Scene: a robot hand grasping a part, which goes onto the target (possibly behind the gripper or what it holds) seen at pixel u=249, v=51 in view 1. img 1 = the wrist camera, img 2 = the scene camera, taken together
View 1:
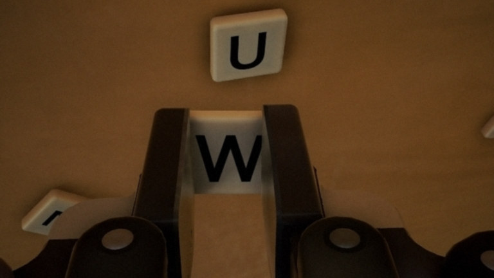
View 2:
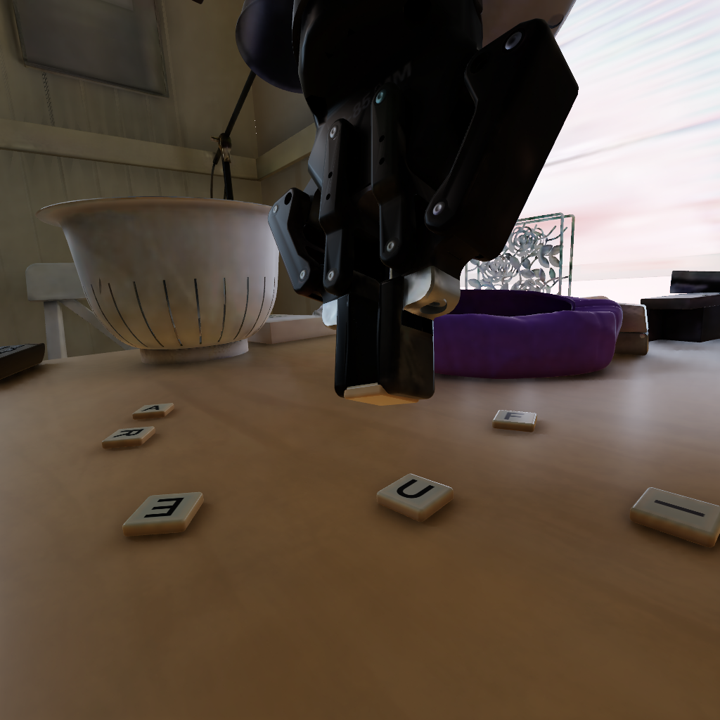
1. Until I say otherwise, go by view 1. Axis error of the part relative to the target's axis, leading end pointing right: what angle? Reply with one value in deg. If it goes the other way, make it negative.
6
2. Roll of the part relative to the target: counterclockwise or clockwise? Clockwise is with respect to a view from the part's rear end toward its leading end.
Clockwise
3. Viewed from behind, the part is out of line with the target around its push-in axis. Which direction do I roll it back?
Counterclockwise
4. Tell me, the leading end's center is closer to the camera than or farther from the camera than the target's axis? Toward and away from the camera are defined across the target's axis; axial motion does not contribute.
Closer
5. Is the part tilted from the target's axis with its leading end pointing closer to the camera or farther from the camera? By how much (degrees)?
Farther, 25°
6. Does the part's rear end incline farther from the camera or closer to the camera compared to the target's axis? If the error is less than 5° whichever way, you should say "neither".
Closer
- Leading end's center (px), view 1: (228, 148)
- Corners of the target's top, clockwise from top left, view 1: (213, 26), (290, 16), (282, 73), (212, 84)
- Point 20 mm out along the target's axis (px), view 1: (273, 109)
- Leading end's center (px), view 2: (381, 400)
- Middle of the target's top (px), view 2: (414, 489)
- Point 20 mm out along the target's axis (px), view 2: (412, 431)
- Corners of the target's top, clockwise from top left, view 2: (374, 492), (409, 471), (455, 487), (421, 511)
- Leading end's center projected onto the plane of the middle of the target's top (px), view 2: (385, 479)
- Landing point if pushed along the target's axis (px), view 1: (200, 60)
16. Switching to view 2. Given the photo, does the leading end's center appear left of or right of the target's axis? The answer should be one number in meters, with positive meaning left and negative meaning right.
0.010
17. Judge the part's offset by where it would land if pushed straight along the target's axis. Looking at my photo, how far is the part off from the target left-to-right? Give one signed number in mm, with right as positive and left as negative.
-10 mm
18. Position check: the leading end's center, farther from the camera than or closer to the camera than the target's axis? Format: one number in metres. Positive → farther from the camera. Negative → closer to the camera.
0.008
